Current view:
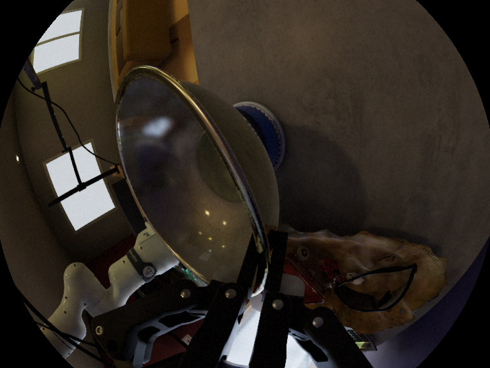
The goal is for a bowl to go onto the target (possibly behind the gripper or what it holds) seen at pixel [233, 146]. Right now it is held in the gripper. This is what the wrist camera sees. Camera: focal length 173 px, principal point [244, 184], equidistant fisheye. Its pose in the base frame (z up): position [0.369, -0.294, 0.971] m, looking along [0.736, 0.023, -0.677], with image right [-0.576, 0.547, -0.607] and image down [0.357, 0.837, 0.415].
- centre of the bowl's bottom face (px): [222, 167]
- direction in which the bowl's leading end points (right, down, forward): [0.60, -0.43, 0.68]
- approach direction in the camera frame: [0.61, -0.42, 0.68]
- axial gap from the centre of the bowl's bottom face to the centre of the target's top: 35.4 mm
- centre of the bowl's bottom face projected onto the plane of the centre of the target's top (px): [243, 156]

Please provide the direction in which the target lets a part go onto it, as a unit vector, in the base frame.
[0.00, 0.00, -1.00]

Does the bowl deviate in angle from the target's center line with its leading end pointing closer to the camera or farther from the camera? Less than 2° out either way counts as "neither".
neither

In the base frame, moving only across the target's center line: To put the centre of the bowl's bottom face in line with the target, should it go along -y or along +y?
-y

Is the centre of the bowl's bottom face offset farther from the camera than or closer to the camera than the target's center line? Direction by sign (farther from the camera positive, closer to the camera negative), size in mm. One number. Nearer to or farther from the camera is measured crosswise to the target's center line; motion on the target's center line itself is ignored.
-8.0

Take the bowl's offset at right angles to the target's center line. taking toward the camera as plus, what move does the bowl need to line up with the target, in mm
-8.0 mm
